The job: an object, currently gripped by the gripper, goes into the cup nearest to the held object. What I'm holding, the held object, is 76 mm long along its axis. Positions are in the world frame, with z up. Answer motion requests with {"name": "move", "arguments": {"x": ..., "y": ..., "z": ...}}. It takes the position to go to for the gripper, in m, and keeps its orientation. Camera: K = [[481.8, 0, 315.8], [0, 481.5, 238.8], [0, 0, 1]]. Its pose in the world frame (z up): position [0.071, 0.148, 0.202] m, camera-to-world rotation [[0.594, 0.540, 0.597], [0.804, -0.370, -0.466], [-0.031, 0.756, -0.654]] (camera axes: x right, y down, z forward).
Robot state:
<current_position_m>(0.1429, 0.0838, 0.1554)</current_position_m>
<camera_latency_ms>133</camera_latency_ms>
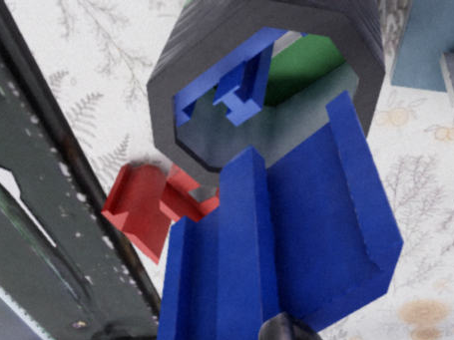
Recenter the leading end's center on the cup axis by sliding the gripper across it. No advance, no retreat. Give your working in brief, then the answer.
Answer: Now at (0.1429, 0.0838, 0.1554)
Move by (0.0061, -0.0105, 0.0000)
x: 0.1429 + 0.0061 = 0.1490
y: 0.0838 - 0.0105 = 0.0733
z: 0.1554 + 0.0000 = 0.1554
=> {"name": "move", "arguments": {"x": 0.1490, "y": 0.0733, "z": 0.1554}}

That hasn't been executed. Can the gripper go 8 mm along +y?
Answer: {"name": "move", "arguments": {"x": 0.1429, "y": 0.0918, "z": 0.1554}}
